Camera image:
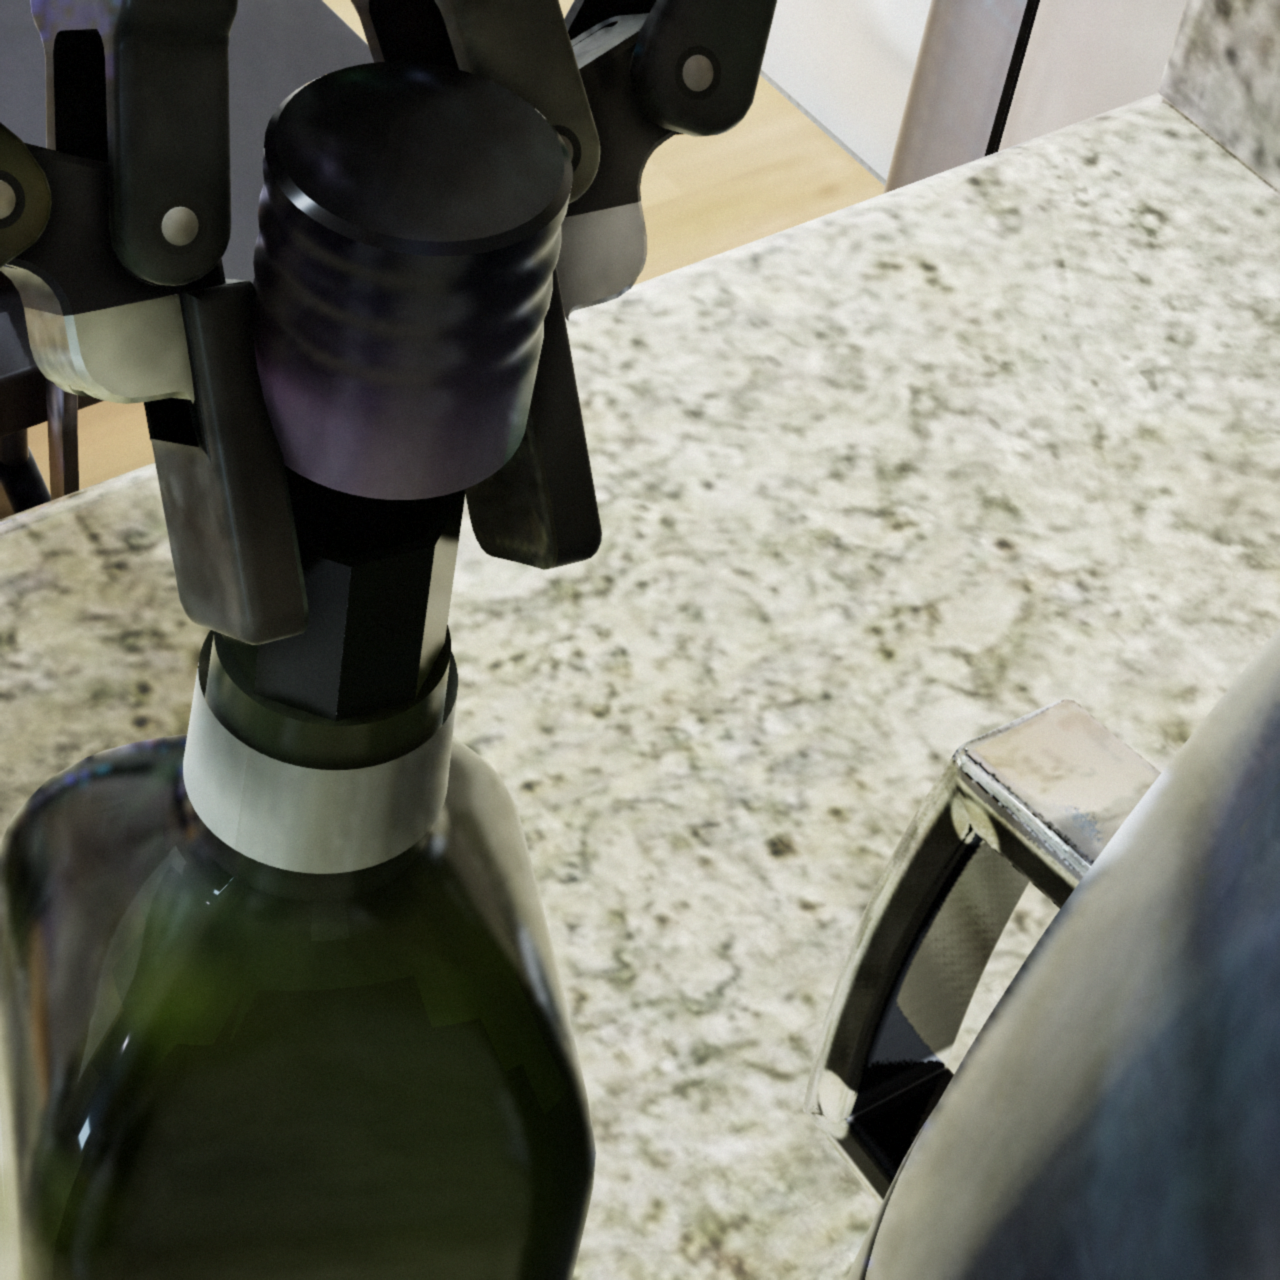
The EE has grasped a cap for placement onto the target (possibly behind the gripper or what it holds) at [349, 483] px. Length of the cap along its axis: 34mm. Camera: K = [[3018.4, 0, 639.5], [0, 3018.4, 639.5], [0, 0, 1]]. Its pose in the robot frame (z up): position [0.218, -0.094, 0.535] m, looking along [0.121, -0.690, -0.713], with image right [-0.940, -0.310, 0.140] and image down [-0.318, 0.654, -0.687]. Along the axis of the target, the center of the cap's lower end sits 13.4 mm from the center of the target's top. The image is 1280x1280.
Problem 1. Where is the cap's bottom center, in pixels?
[384, 400]
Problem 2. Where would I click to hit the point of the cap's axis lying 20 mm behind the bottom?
[404, 256]
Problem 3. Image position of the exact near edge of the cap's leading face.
[374, 499]
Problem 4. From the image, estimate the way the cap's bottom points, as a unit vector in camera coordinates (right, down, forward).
[-0.16, 0.68, 0.71]
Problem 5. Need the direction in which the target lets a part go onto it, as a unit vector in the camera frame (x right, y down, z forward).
[-0.14, 0.69, 0.71]
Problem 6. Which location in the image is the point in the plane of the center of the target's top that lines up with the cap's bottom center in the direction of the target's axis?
[374, 490]
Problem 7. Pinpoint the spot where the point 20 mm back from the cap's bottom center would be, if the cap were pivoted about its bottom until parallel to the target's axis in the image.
[400, 255]
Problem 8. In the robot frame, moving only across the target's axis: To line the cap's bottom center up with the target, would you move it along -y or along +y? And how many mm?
0 mm
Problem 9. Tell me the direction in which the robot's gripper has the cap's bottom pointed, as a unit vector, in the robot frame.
[0.02, 0.00, -1.00]
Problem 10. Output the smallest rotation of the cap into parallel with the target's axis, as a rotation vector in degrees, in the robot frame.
[0, 1, 0]
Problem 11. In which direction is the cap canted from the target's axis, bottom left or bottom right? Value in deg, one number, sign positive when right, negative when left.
-1
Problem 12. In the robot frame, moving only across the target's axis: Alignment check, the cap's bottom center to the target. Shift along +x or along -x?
+x
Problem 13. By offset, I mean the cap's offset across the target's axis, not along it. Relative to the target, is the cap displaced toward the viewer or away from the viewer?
Toward the viewer
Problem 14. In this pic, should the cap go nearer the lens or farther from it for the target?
Farther
